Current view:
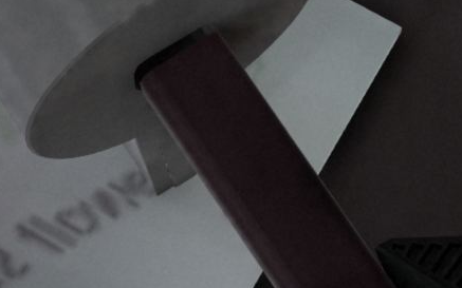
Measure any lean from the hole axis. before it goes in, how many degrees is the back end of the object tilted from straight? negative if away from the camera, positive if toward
-2°
